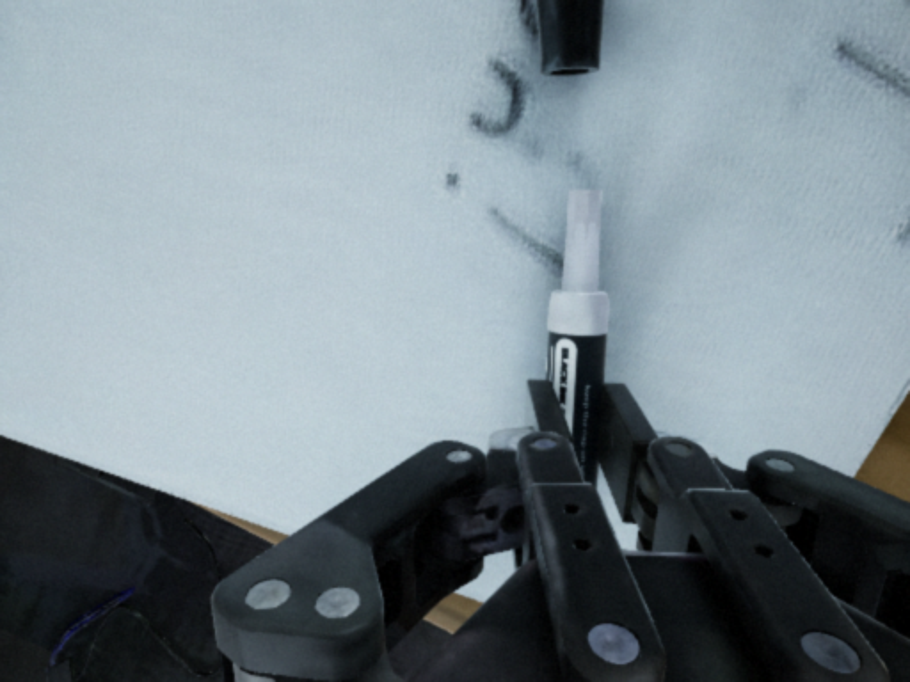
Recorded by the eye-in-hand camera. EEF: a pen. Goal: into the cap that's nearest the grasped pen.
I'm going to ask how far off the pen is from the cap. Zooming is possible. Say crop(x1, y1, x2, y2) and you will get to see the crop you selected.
crop(450, 0, 760, 310)
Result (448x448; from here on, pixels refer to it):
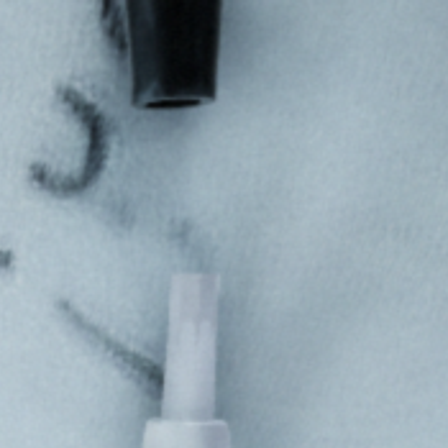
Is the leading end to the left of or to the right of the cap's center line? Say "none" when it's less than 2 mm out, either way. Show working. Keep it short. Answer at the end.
Leading end at (195, 274), cap at (173, 103)
Gap along the axis ≈ 30.3 mm
Pushed straight in, it lands at (199, 99)
Its miss has a component of 26.5 px right
Scale that way ≈ 5.69 px/mm
Offset = 26.5 / 5.69 = 4.7 mm
Answer: Right
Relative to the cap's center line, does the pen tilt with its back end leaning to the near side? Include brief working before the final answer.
If it were straight, the pen would be seen about 92° from end-on
It's seen about 86° from end-on
Its back end leans 92 - 86 = 6° to the near side, so its leading end points to the far side
Answer: Yes
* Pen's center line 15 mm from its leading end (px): (190, 355)
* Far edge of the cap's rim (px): (173, 107)
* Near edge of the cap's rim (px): (172, 99)
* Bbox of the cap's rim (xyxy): [144, 98, 201, 108]
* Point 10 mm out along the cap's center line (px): (172, 162)
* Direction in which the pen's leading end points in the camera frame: [0.02, -0.98, -0.18]
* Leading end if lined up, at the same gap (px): (170, 275)
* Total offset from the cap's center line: 5.1 mm
